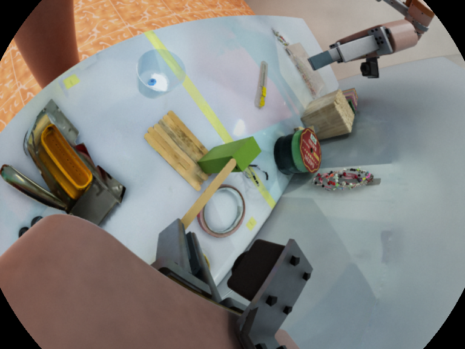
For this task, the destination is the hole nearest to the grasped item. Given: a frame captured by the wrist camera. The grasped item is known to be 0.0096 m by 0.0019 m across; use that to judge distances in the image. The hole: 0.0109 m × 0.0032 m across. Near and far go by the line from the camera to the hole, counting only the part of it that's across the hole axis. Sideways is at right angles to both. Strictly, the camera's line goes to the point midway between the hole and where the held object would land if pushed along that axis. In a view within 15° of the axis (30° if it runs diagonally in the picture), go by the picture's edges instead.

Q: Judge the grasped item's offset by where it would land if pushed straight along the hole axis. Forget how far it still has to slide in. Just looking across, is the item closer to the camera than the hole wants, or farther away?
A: closer

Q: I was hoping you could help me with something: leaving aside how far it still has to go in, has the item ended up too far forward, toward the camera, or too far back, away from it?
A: forward

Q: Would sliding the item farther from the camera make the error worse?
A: No

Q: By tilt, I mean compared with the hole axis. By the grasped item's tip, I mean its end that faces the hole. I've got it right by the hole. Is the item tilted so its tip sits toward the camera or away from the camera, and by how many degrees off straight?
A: Tip away from the camera, 5°

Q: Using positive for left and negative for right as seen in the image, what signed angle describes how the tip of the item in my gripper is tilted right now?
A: 5°

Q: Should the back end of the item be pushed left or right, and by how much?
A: Left, 5°

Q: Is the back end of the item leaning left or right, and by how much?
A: Right, 5°
